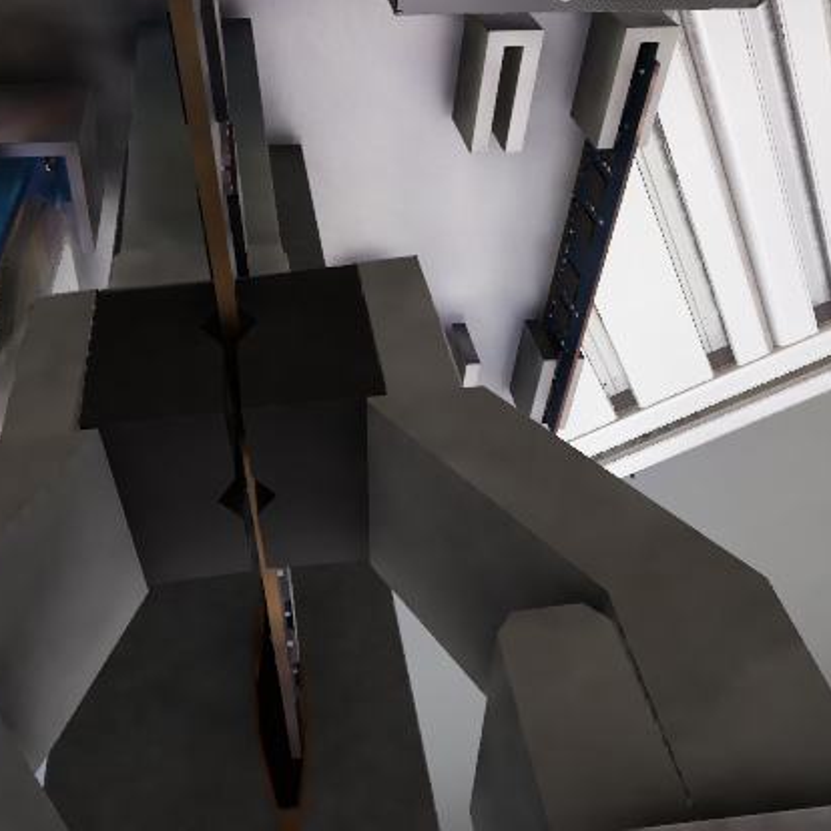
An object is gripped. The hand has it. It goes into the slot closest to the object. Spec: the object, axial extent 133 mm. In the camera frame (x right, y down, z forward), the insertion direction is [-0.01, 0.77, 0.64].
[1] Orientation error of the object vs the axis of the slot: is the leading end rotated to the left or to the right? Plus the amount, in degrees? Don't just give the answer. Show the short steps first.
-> Leading end at (287, 652)
50 mm back along its center line: (253, 414)
If it were straight, that would be at (292, 397)
The difference has a component of 38.0 px to the left
At about 9.36 px/mm, that's 38.0 / 9.36 = 4.1 mm
Its tail end leans asin(4.1 / 50) = 5° that way, so its leading end points to the right
Final answer: 5 degrees right

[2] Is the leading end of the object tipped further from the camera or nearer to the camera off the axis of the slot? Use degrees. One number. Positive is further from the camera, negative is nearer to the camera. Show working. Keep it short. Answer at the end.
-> If it were straight, the object would be seen about 31° from end-on
It's seen about 29° from end-on
Its tail end leans 31 - 29 = 2° nearer to the camera, so its leading end points further from the camera
Final answer: 2

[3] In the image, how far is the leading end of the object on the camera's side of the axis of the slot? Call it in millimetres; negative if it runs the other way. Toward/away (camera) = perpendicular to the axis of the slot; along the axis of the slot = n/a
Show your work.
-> Leading end at (287, 652), slot at (279, 688)
Gap along the axis ≈ 4.3 mm
Pushed straight in, it lands at (287, 668)
Its miss has a component of 19.9 px further from the camera
Scale that way ≈ 6.35 px/mm
Offset = 19.9 / 6.35 = 3.1 mm
Final answer: -3.1

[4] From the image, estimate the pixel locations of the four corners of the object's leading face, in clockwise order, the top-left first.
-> (275, 564), (283, 563), (302, 757), (292, 758)

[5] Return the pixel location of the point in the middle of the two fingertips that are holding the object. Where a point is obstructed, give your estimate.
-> (237, 328)

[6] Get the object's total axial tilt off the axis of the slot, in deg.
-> 5
